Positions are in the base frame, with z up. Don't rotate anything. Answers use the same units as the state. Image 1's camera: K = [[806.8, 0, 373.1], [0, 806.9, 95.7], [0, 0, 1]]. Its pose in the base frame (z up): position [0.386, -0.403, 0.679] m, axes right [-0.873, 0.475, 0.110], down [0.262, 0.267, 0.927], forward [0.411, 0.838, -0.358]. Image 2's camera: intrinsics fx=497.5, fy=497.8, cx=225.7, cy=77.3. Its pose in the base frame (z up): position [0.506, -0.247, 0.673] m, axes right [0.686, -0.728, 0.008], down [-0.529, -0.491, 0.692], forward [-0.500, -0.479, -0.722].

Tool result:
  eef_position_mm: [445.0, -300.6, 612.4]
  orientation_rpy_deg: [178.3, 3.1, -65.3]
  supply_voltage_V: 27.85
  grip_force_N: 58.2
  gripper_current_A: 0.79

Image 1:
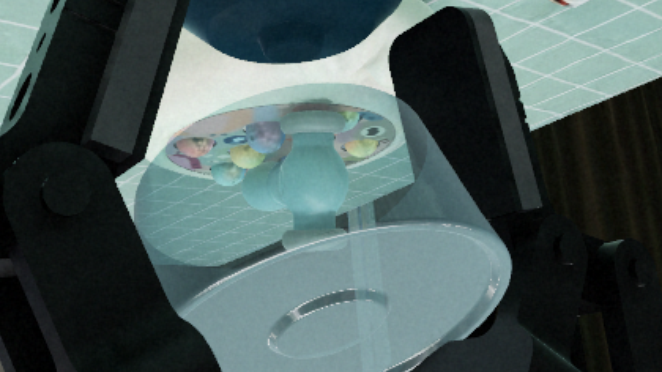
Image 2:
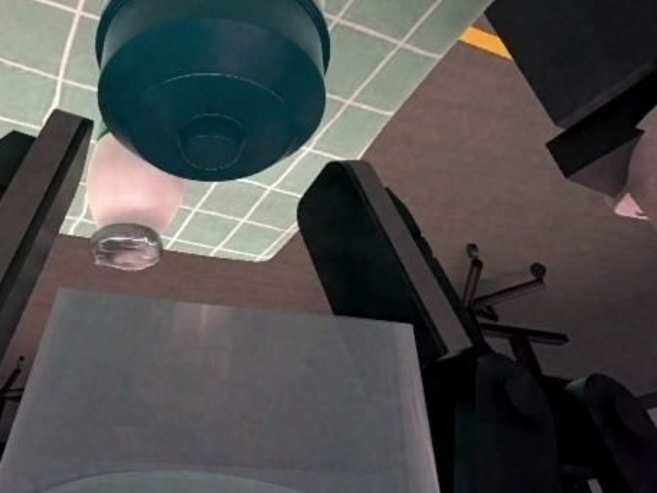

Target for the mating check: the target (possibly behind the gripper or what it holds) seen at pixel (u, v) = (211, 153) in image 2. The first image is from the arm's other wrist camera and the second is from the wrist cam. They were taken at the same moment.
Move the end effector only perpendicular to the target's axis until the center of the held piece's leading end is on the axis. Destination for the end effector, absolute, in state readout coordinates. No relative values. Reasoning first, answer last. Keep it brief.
Now at [445.0, -300.6, 612.4]
Move by [-0.4, 4.1, 0.0]
x: 445.0 - 0.4 = 444.6
y: -300.6 + 4.1 = -296.5
z: 612.4 + 0.0 = 612.4
=> [444.6, -296.5, 612.4]
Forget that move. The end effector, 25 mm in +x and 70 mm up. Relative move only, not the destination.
[25.0, 0.0, 70.0]
